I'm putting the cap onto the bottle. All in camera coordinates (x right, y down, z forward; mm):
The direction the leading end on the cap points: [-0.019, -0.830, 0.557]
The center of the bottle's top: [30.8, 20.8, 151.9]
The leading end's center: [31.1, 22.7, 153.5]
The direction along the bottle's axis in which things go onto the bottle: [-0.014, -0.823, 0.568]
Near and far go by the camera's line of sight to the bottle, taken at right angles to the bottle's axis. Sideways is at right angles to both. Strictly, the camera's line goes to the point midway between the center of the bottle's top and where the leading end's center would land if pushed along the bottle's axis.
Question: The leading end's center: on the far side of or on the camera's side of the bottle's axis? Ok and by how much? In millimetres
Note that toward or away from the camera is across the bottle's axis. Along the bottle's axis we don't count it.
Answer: Far side, 2 mm
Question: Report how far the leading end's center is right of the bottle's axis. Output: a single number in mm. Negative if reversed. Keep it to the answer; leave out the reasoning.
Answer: 0
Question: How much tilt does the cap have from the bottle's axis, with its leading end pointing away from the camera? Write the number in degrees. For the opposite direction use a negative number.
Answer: -1
